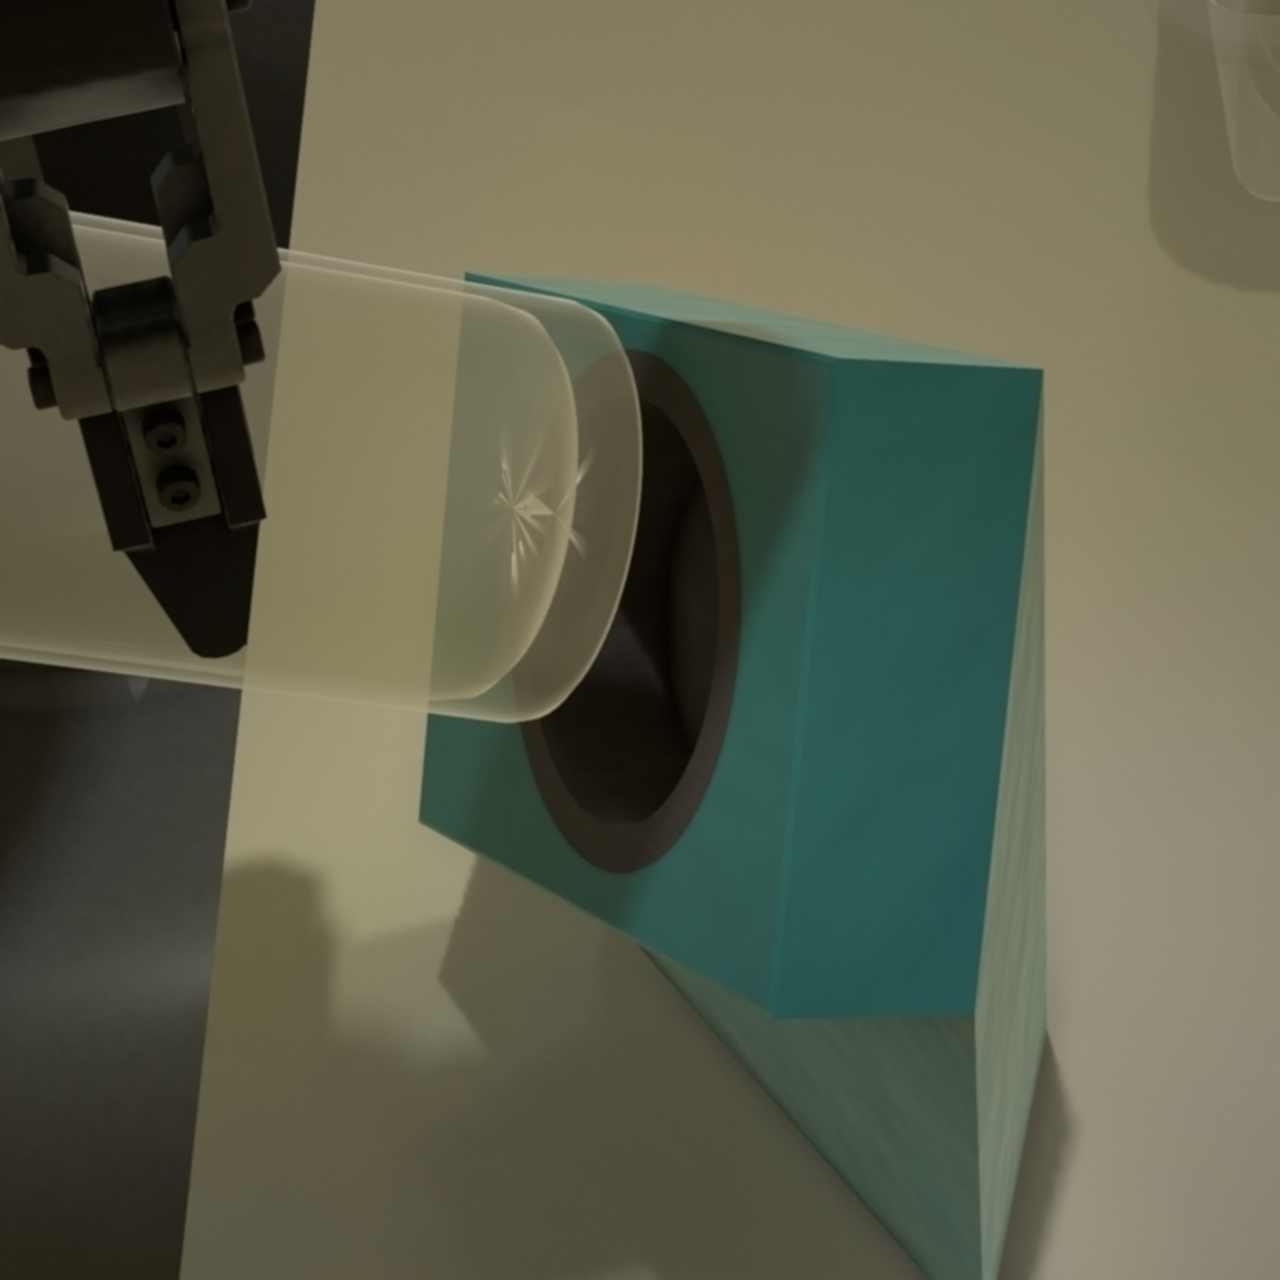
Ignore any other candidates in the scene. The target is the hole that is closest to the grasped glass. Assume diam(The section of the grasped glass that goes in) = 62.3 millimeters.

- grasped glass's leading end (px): (562, 515)
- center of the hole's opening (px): (619, 611)
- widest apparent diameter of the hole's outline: 431 px
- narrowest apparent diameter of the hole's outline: 189 px
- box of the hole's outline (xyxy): [528, 395, 718, 826]
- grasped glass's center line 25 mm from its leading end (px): (404, 491)
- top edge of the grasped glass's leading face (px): (588, 314)
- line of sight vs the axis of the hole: 64 degrees
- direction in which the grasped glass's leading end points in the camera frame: [0.91, 0.13, 0.40]
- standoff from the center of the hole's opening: 7 mm
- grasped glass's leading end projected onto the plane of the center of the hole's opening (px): (602, 516)
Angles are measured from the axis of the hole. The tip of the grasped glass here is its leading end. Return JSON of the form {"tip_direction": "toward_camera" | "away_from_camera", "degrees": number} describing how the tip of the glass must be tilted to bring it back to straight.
{"tip_direction": "away_from_camera", "degrees": 3}
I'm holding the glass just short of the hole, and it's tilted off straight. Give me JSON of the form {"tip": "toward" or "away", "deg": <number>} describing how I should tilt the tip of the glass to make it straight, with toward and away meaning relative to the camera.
{"tip": "away", "deg": 3}
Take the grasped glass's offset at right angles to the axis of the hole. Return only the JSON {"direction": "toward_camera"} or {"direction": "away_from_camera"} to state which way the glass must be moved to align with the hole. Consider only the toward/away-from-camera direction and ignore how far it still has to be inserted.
{"direction": "toward_camera"}
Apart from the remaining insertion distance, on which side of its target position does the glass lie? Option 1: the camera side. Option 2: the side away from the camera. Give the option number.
2
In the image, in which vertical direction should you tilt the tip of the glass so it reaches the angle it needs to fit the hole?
Up
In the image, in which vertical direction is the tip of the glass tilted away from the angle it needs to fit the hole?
Down
